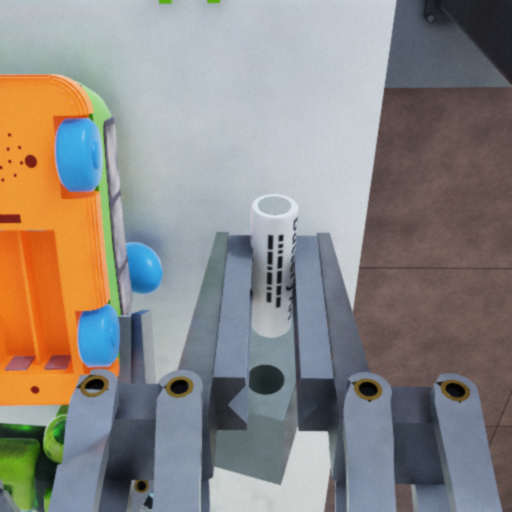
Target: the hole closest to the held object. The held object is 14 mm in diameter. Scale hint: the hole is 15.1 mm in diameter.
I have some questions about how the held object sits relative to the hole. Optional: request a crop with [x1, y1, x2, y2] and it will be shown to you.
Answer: [130, 140, 430, 440]
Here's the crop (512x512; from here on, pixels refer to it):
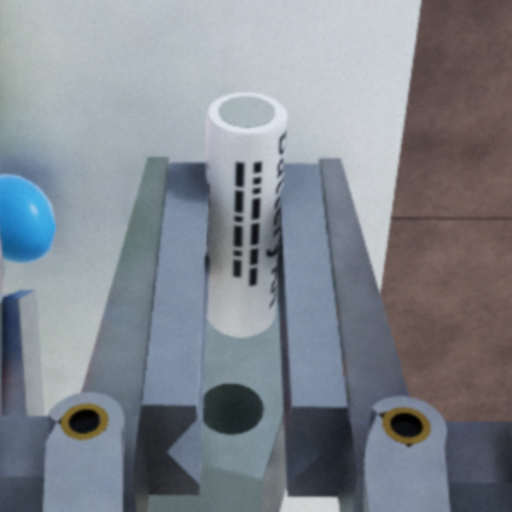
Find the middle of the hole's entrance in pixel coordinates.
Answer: (231, 408)
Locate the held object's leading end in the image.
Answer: (240, 318)
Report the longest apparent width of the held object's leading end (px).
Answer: 66 px
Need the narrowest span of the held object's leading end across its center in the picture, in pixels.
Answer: 46 px
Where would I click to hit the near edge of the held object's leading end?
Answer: (240, 342)
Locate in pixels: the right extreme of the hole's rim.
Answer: (263, 409)
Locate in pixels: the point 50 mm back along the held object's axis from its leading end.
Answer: (246, 111)
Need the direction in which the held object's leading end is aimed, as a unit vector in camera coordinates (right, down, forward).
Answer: [-0.01, 0.79, 0.61]
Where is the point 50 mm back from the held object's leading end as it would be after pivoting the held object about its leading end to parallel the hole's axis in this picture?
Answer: (245, 112)
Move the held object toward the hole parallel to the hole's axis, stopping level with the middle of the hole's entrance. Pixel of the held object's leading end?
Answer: (237, 425)
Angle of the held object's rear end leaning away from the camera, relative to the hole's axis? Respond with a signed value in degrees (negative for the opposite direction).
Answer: 0
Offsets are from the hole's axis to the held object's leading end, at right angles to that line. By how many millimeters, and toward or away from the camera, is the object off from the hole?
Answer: 4.8 mm toward the camera.
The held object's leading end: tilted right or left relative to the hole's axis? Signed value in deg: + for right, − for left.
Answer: 0
